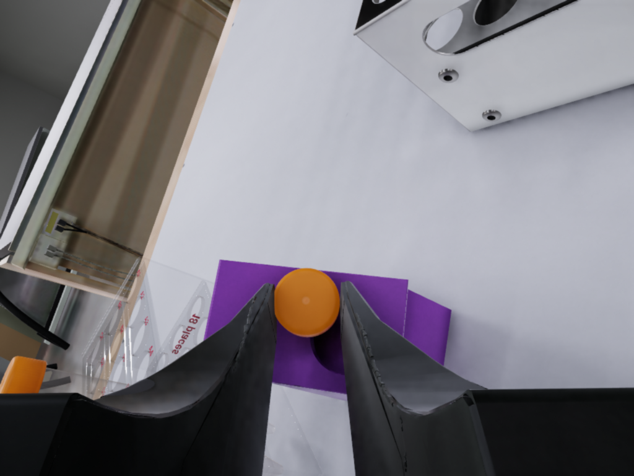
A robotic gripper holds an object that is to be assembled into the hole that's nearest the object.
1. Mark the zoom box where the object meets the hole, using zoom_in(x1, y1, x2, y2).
zoom_in(150, 130, 420, 400)
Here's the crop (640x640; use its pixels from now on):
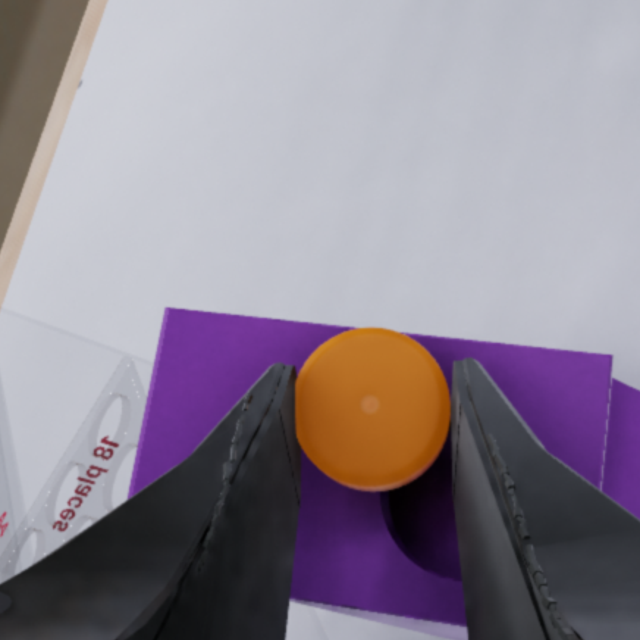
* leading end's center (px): (374, 414)
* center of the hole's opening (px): (465, 490)
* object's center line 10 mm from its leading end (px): (370, 405)
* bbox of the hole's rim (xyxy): [380, 404, 552, 581]
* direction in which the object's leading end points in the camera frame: [0.03, 0.25, 0.97]
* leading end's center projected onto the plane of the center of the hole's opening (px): (378, 417)
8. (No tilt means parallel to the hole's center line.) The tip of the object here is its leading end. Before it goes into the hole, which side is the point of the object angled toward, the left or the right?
It's angled toward the left.
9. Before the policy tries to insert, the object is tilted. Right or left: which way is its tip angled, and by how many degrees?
Left, 8 degrees
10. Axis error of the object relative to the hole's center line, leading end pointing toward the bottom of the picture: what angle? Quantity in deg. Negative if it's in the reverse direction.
-1
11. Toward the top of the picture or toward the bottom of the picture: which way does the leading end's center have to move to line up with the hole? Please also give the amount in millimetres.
10 mm down
